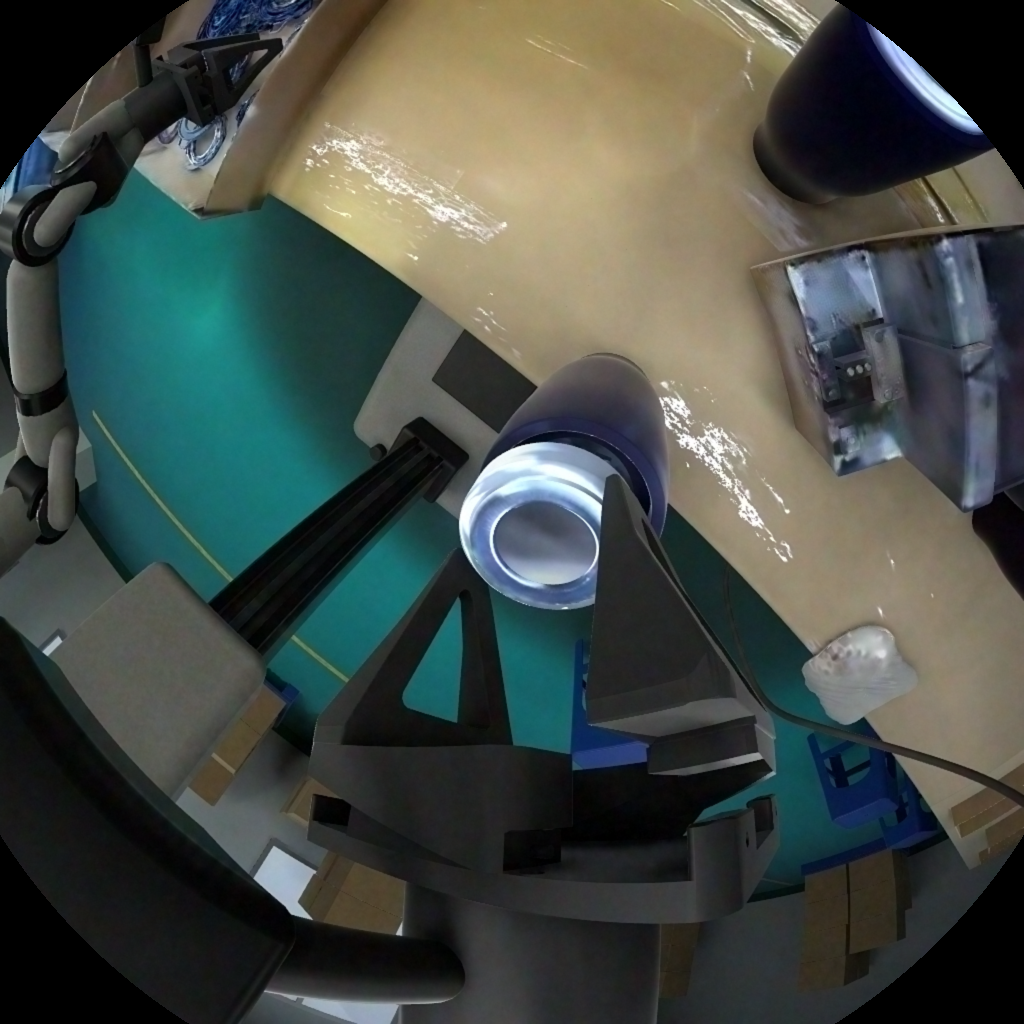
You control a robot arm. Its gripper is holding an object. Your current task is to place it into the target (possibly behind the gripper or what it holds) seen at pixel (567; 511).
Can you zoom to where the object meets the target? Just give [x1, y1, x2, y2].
[380, 330, 740, 690]
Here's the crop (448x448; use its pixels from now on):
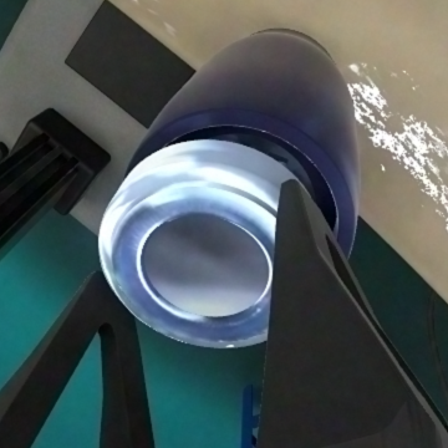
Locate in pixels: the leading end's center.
[214, 238]
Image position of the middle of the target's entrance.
[233, 225]
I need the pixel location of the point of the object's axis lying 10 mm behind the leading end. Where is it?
[208, 259]
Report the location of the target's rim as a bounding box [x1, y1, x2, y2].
[133, 126, 338, 308]
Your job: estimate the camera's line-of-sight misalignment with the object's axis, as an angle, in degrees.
35
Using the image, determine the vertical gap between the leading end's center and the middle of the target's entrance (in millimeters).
9.5
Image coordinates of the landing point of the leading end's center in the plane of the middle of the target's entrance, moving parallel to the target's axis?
[221, 222]
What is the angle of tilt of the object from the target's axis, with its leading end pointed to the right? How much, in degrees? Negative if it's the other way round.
-3
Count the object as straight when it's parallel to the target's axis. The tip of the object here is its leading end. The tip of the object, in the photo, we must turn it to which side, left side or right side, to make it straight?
right
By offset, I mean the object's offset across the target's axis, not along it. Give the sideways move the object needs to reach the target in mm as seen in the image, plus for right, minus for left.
+3.7 mm
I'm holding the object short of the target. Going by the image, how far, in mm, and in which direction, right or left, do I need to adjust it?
3.7 mm, right
